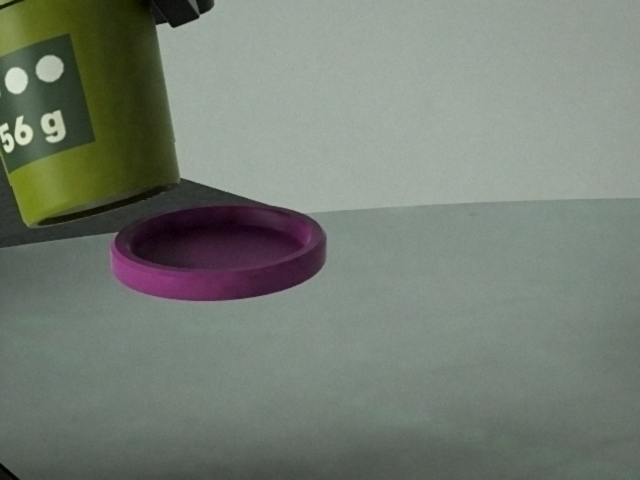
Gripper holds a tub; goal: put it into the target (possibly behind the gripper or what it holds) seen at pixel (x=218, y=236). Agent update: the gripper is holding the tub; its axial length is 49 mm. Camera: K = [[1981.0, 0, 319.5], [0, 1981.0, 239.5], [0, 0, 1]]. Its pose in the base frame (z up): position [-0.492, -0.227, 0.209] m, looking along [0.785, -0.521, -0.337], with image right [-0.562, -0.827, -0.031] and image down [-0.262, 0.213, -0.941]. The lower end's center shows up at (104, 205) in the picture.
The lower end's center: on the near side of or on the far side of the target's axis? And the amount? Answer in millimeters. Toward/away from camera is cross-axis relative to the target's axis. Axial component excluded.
2 mm to the near side
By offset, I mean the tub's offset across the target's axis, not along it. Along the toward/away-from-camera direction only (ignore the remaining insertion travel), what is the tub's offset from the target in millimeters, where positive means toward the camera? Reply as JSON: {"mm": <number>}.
{"mm": 2}
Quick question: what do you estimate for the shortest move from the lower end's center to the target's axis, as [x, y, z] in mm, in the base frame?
[-10.8, -23.4, 0.0]
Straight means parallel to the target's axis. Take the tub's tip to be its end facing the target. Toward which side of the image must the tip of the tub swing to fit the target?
Left
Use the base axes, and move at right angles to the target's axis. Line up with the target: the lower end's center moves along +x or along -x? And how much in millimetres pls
11 mm -x
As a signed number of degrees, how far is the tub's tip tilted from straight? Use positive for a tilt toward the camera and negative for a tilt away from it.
+24°
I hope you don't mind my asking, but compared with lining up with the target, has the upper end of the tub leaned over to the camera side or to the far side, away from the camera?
Far side
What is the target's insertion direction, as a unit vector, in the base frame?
[0.00, 0.00, -1.00]
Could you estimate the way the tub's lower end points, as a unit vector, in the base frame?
[-0.45, -0.01, -0.89]
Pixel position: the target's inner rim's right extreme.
(310, 230)
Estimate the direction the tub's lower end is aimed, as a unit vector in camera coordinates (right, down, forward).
[0.28, 0.96, -0.05]
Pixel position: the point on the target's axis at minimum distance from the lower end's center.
(216, 196)
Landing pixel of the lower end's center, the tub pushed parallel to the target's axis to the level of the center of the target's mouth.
(107, 245)
